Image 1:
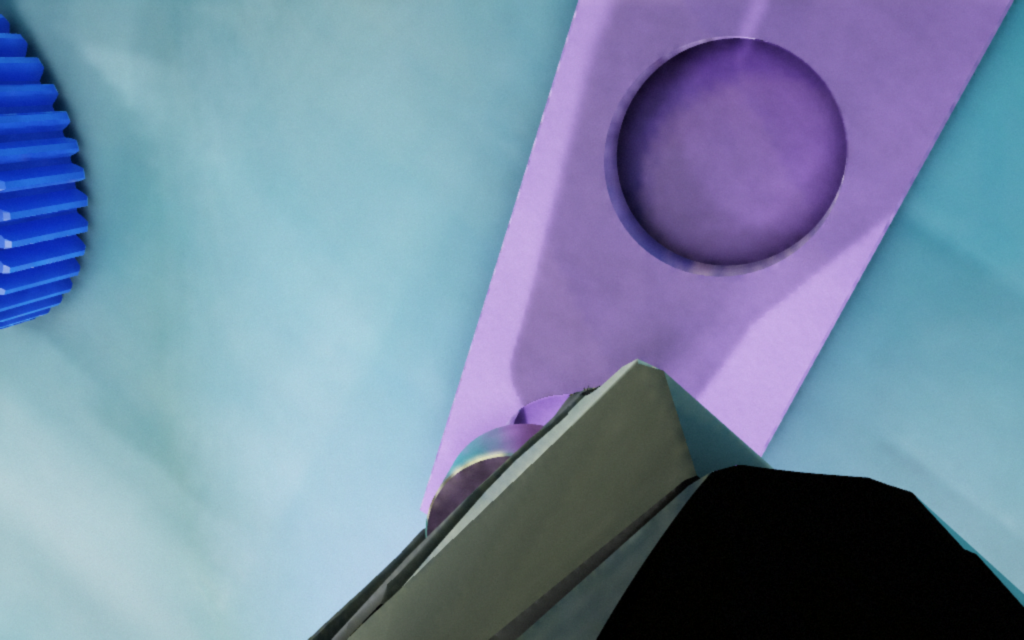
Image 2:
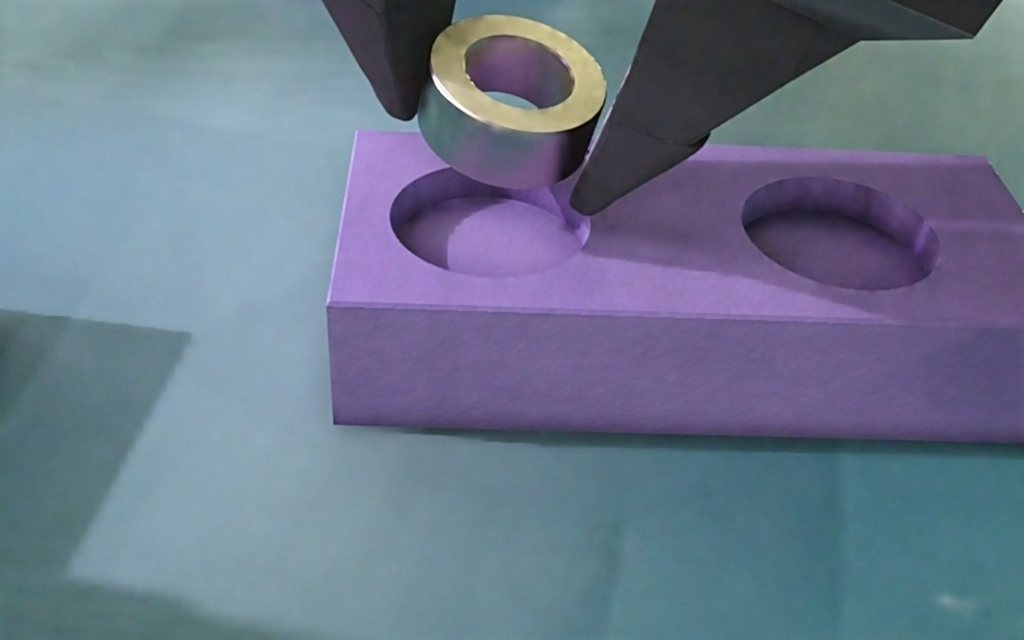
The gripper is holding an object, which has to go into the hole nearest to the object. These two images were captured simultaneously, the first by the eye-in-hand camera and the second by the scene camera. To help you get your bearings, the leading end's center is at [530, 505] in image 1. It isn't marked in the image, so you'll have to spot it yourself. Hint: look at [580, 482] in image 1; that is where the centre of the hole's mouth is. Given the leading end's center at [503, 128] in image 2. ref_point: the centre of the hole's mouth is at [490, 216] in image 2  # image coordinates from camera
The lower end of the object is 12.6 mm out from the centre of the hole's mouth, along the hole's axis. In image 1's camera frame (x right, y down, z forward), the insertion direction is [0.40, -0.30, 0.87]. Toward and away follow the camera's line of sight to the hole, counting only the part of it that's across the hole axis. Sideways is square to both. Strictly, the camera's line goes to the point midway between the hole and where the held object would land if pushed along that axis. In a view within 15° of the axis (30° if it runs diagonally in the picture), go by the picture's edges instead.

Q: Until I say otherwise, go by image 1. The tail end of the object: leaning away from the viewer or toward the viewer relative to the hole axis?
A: toward
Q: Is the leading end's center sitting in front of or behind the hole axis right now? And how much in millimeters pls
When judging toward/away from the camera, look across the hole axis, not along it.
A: 1 mm in front
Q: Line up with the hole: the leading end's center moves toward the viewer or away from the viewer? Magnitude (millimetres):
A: 1 mm away
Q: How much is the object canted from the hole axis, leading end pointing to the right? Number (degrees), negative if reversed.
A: -10
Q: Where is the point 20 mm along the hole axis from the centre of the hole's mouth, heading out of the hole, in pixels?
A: [533, 555]
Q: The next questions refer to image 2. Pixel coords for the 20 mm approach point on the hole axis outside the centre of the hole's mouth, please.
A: [497, 95]
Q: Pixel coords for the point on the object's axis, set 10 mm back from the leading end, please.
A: [518, 73]
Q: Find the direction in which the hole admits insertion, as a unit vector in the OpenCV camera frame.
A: [-0.06, 0.77, 0.63]
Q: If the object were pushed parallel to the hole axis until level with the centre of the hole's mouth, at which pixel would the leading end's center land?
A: [498, 201]
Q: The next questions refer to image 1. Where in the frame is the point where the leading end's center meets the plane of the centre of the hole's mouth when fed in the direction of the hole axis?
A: [560, 463]
